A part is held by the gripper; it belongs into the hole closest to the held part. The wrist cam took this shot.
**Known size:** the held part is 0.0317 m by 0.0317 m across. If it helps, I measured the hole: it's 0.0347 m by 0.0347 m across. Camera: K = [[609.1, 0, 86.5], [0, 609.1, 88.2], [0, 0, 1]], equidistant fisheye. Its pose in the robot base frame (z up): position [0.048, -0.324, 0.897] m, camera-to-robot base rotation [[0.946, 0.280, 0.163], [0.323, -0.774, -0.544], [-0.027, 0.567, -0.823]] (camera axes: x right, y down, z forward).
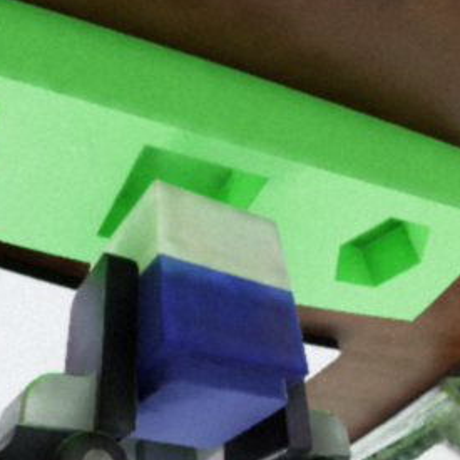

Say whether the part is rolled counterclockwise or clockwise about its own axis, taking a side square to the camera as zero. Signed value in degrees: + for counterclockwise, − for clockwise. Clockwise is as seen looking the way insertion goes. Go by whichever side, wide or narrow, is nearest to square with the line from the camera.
-34.1
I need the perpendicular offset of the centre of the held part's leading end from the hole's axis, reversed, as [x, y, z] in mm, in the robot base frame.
[4.8, -7.1, 0.0]
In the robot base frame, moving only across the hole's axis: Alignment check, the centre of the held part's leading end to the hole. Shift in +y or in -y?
-y
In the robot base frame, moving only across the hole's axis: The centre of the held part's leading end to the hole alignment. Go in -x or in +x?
+x
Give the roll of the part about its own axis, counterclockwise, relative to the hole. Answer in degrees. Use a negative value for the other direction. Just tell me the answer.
-5.8
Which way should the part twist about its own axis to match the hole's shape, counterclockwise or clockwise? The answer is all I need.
Counterclockwise
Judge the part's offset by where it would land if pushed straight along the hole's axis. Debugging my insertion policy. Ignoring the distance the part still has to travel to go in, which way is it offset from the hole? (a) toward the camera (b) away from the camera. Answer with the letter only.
a
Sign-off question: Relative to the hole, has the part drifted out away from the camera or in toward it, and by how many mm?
In toward the camera, 8.5 mm
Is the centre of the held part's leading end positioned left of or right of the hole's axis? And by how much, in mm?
0.7 mm left
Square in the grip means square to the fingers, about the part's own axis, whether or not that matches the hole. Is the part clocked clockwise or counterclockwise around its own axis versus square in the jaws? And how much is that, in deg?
3.0° clockwise
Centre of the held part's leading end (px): (181, 243)
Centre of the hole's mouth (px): (180, 208)
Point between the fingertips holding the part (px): (180, 295)
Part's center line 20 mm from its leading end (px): (187, 316)
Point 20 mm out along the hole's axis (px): (187, 268)
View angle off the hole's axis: 46.3°
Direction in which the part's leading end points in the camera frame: [0.04, -0.58, 0.81]
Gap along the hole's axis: 19.2 mm
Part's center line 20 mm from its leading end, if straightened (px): (189, 315)
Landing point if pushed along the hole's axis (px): (175, 186)
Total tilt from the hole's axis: 1.4°
